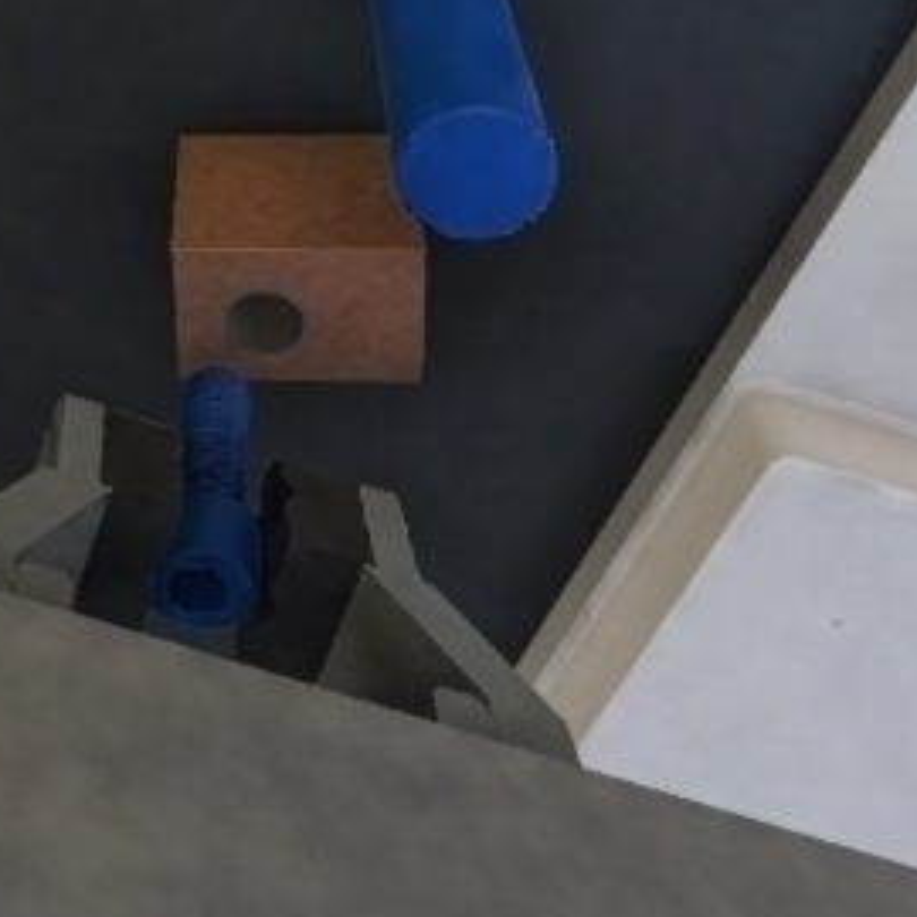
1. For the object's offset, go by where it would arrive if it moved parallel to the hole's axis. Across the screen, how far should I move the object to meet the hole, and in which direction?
5.8 mm to the right
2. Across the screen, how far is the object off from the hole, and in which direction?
5.8 mm to the left
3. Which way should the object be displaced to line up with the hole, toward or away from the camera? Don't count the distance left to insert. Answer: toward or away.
toward
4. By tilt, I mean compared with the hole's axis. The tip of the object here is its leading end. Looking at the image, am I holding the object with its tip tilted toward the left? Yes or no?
No
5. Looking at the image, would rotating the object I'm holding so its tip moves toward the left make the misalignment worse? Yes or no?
No
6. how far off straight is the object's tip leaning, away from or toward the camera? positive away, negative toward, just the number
-3.8°
